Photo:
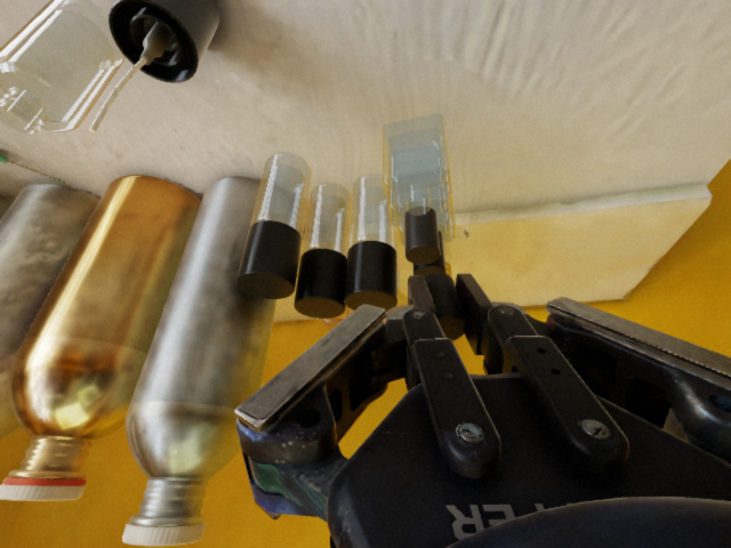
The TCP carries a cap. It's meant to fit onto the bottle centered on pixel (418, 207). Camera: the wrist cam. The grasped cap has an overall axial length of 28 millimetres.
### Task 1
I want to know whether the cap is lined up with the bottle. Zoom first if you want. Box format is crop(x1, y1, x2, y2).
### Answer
crop(320, 170, 550, 400)
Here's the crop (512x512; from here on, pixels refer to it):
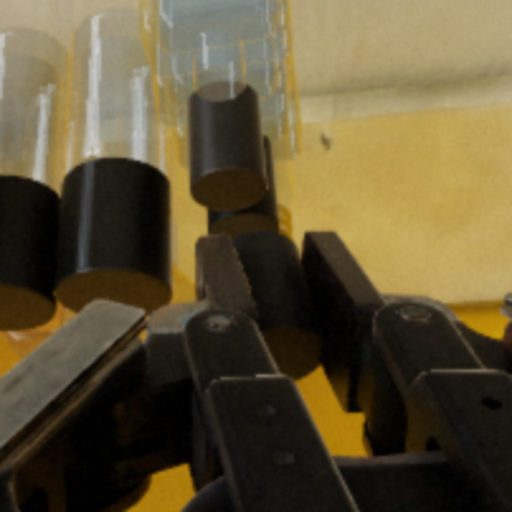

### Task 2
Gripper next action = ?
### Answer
Swing the cap's tail end 5.6° to the left and 16.2° away from the viewer, pivoting on its leading end. Move the cap 5.6 mm to the left and 17.8 mm toward the viewer. Then guide it straight on.
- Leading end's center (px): (256, 261)
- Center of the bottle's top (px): (219, 84)
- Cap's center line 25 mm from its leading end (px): (276, 348)
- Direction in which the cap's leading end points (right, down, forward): [-0.01, -0.68, 0.74]
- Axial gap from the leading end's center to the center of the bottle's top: 38.1 mm
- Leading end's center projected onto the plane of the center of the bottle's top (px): (246, 128)
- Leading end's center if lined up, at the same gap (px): (228, 223)
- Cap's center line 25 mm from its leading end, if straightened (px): (265, 366)
